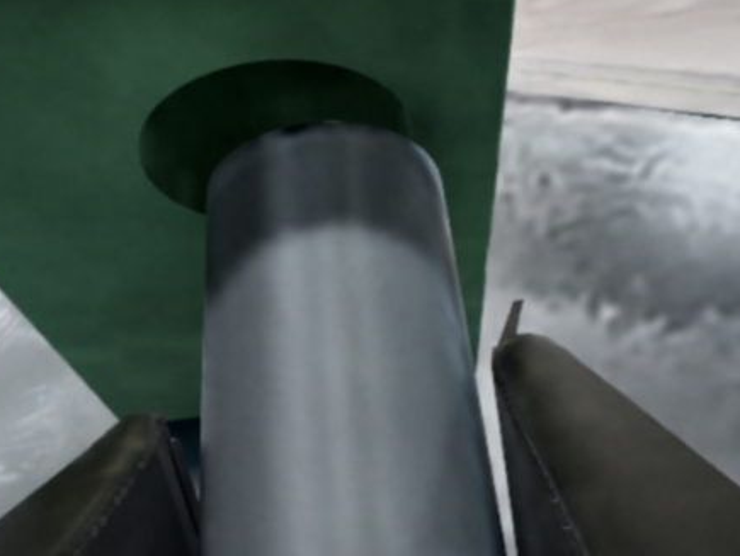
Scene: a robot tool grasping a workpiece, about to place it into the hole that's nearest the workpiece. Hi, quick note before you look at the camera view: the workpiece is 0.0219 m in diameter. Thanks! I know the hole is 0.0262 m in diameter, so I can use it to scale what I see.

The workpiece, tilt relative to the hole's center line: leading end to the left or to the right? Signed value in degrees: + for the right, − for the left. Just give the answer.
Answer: 2.1
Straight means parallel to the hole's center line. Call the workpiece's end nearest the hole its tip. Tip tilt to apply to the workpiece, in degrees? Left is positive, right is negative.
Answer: +2.1°
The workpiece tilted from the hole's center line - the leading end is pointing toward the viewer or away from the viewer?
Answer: away
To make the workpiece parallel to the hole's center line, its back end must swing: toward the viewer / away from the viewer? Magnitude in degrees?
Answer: 6.1° away
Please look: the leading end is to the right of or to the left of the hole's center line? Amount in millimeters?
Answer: 4.0 mm right
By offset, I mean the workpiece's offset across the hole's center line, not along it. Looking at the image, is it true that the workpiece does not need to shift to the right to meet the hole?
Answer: Yes
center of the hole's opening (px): [278, 151]
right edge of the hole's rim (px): [413, 138]
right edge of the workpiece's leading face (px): [440, 184]
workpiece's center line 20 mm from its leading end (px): [339, 381]
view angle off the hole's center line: 54.0°
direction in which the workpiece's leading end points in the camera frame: [-0.10, -0.80, 0.60]
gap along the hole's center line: 5.0 mm
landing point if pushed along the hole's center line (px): [320, 149]
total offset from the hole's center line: 4.0 mm
